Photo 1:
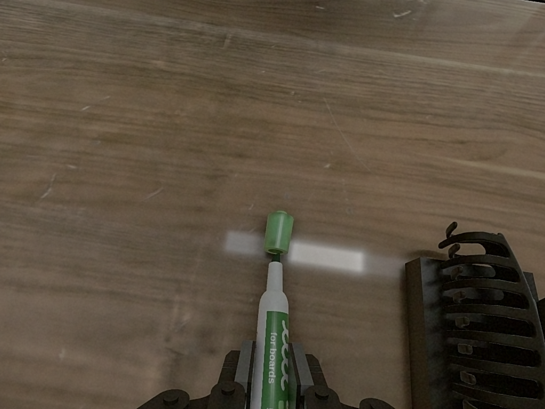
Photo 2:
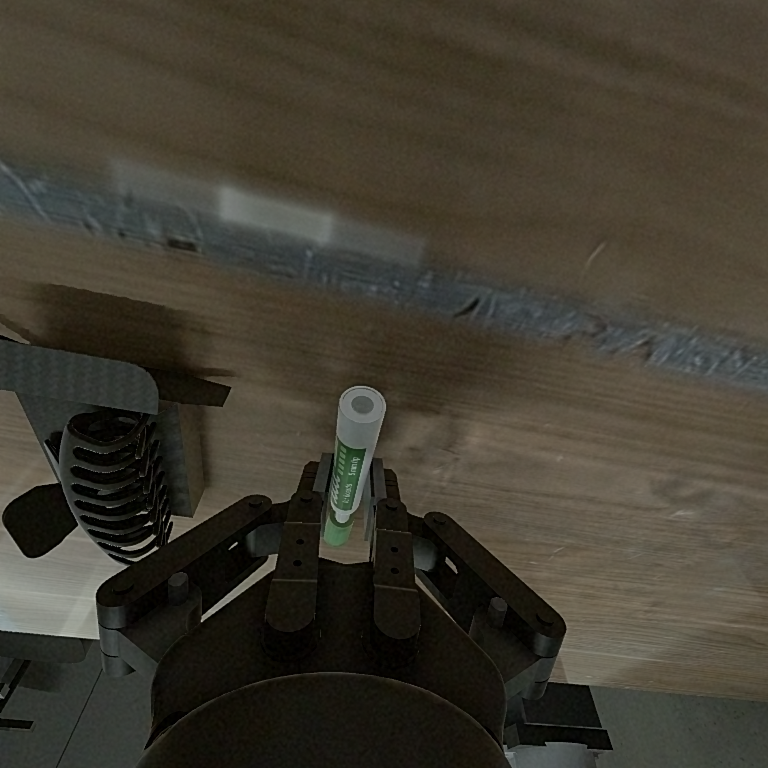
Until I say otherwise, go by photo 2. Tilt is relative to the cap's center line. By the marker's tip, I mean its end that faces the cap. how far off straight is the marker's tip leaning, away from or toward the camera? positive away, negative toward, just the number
+10°
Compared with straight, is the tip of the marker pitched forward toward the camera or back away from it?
The tip is pitched back away from the camera.
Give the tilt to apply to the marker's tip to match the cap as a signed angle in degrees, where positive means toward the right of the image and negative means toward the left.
-3°
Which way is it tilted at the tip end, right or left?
right
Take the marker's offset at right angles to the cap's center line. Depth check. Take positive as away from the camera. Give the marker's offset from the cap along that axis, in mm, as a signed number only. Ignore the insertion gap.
-5
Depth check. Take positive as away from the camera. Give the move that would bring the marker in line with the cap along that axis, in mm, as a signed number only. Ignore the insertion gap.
+5
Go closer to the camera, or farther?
Farther.
